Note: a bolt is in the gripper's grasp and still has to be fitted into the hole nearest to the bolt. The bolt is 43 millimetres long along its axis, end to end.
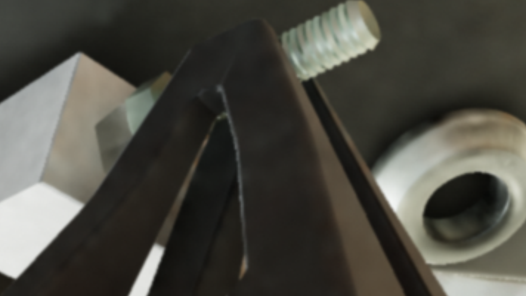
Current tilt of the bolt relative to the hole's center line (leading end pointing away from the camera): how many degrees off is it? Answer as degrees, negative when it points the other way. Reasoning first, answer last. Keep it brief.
If it were straight, the bolt would be seen about 45° from end-on
It's seen about 59° from end-on
Its rear end leans 59 - 45 = 14° away from the camera, so its leading end points toward the camera
Answer: -14

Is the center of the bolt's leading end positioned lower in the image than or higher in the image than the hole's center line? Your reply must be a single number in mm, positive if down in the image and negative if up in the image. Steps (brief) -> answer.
Leading end at (150, 127), hole at (131, 148)
Gap along the axis ≈ 6.6 mm
Pushed straight in, it lands at (127, 138)
Its miss has a component of 10.4 px up in the image
Scale that way ≈ 5.55 px/mm
Offset = 10.4 / 5.55 = 1.9 mm
Answer: -1.9

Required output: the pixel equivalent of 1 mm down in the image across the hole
5.6

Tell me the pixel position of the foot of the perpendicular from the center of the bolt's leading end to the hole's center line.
(155, 136)

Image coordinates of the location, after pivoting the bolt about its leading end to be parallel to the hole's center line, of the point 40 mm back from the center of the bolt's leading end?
(326, 39)

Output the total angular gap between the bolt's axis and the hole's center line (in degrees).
14 degrees

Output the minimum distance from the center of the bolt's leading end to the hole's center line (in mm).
1.9 mm
